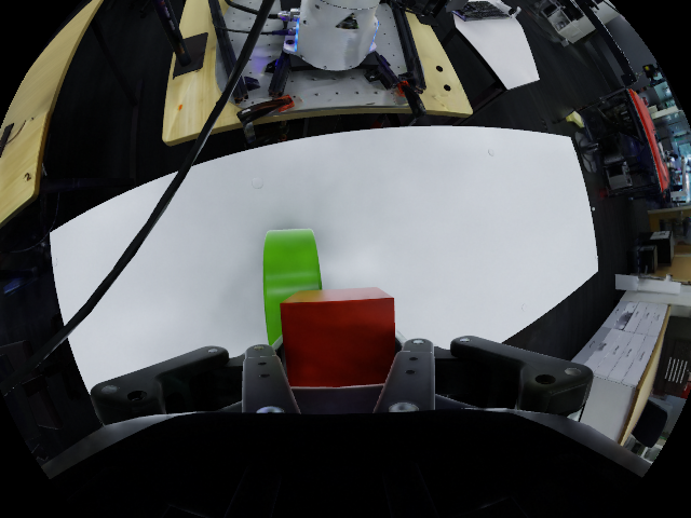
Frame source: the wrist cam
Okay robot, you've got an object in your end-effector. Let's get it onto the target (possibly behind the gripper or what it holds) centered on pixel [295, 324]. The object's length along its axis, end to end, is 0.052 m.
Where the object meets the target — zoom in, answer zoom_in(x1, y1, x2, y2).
zoom_in(250, 230, 450, 430)
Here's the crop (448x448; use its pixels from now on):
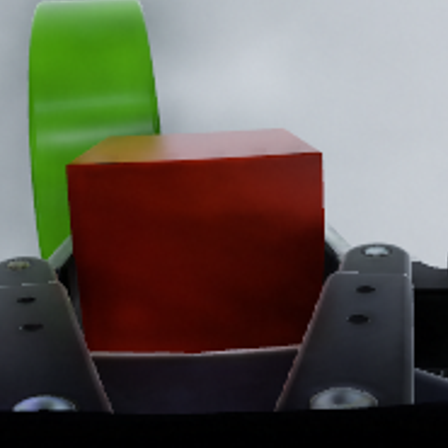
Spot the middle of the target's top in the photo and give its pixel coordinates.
(101, 212)
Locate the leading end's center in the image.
(200, 219)
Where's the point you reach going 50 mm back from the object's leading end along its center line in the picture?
(199, 279)
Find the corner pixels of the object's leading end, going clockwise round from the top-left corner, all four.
(106, 136), (284, 127), (290, 294), (119, 302)
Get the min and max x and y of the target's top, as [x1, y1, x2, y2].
[30, 167, 171, 256]
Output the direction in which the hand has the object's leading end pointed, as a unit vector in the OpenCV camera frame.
[-0.02, 0.02, 1.00]
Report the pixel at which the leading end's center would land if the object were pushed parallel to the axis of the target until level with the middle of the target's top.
(193, 210)
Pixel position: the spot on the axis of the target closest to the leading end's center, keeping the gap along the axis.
(102, 221)
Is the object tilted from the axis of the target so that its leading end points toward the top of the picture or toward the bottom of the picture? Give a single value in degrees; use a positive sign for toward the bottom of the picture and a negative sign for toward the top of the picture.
0
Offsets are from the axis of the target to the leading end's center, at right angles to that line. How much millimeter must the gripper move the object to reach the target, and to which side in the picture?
27.9 mm to the left
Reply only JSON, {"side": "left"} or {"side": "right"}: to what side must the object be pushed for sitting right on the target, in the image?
{"side": "left"}
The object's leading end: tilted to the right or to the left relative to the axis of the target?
Right
